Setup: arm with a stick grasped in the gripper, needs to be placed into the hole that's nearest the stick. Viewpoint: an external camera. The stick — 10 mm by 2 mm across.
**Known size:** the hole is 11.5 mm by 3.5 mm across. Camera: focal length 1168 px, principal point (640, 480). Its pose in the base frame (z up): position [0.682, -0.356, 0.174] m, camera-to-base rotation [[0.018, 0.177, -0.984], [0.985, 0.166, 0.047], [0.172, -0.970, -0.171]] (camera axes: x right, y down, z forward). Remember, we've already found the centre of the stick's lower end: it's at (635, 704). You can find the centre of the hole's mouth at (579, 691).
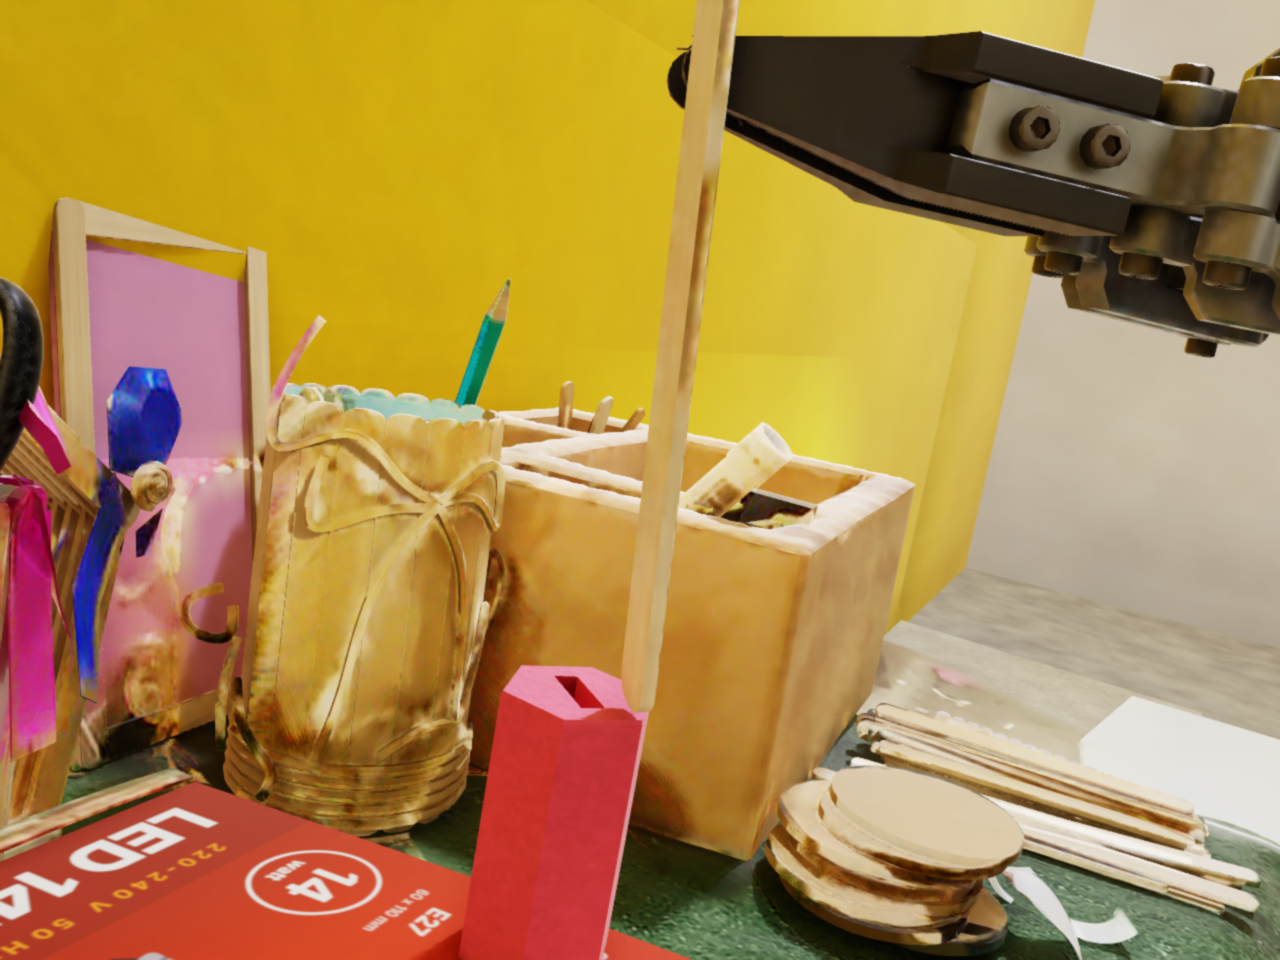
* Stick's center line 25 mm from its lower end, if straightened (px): (668, 525)
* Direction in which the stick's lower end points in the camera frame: [-0.11, 0.96, 0.25]
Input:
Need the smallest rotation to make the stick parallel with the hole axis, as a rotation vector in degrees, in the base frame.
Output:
[-4, -4, 0]
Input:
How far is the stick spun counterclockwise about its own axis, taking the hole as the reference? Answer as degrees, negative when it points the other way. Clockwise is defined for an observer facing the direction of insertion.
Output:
-7
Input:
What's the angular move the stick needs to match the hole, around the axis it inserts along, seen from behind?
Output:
7 degrees counterclockwise
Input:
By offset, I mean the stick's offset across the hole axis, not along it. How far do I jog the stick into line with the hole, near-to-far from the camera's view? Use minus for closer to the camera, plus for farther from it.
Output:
+5.9 mm
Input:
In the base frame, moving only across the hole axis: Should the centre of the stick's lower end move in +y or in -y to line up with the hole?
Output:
-y
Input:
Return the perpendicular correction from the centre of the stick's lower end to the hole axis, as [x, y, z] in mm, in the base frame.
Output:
[-6.3, -7.6, 0.0]
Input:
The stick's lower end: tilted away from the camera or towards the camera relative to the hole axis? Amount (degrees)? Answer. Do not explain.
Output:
5 deg away
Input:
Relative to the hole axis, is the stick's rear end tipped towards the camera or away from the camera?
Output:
Towards
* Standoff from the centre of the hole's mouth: 1.8 mm
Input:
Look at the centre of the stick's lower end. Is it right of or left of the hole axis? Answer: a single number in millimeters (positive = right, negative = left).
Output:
7.9
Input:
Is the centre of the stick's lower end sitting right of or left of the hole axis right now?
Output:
Right
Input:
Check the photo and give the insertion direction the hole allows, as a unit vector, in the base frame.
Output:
[0.00, 0.00, -1.00]
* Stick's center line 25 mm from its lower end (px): (656, 527)
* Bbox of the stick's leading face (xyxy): [620, 690, 651, 719]
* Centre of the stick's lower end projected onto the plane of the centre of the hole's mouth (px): (633, 717)
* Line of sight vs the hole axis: 70 deg
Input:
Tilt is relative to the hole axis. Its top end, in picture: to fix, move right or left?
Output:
right
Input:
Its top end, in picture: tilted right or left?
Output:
left
